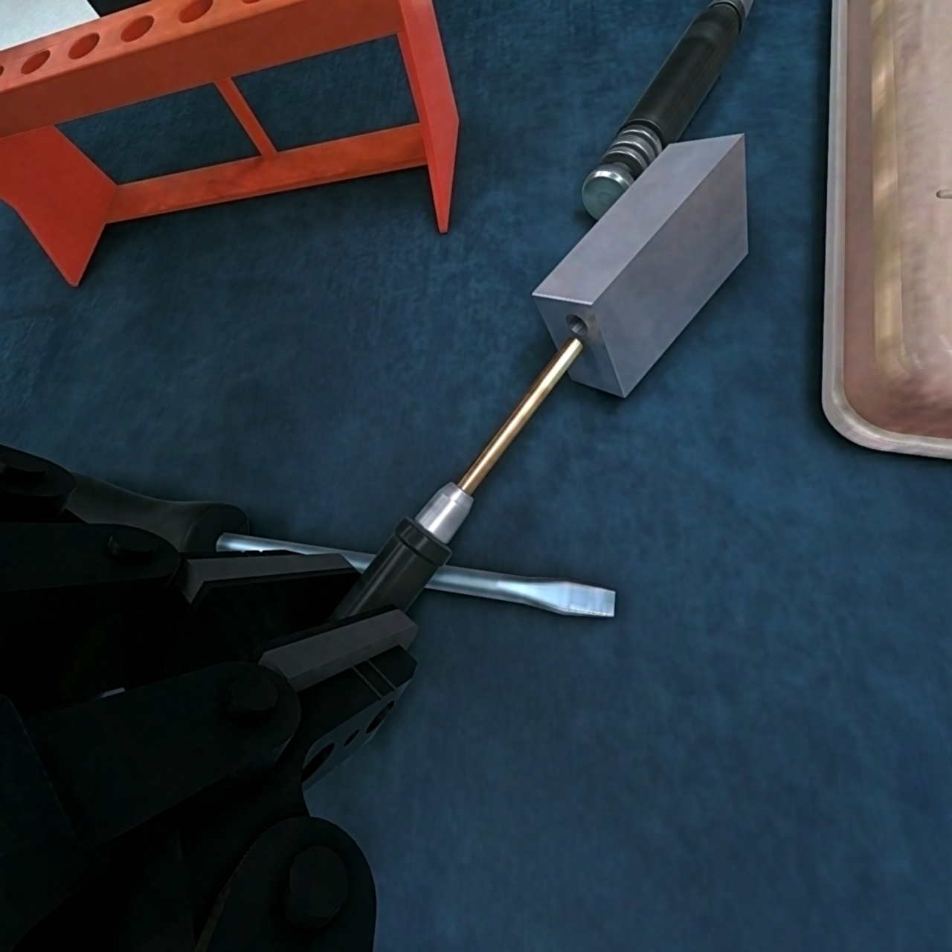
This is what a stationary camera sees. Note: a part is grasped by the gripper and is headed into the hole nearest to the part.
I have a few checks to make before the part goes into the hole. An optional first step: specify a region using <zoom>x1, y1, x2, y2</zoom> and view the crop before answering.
<zoom>470, 310, 650, 490</zoom>
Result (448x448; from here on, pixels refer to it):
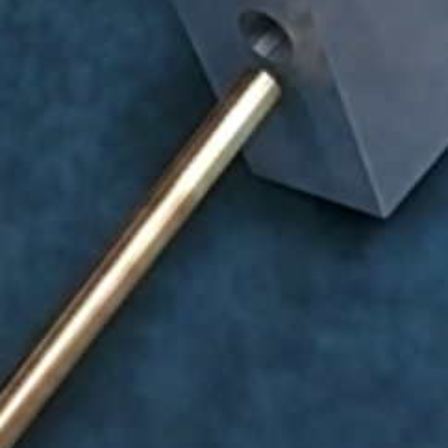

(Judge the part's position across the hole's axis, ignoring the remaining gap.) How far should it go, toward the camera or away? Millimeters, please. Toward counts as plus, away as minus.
+2.4 mm

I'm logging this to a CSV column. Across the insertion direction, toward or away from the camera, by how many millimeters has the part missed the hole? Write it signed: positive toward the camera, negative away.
-2.4

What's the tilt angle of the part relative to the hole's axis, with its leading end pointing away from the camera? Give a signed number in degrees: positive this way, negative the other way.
-1.2

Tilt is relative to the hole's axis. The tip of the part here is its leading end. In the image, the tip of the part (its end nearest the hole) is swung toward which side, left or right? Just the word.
left

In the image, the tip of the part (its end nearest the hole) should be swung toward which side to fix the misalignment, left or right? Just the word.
right
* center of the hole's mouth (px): (265, 36)
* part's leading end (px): (267, 75)
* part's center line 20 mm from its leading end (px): (141, 240)
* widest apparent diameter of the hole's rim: 68 px
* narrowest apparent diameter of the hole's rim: 36 px
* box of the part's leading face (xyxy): [248, 59, 287, 91]
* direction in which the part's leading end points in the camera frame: [0.61, -0.79, 0.09]
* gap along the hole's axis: 1.3 mm
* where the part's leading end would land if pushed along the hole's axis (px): (276, 65)
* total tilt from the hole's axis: 4.0°
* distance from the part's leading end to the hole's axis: 3.5 mm
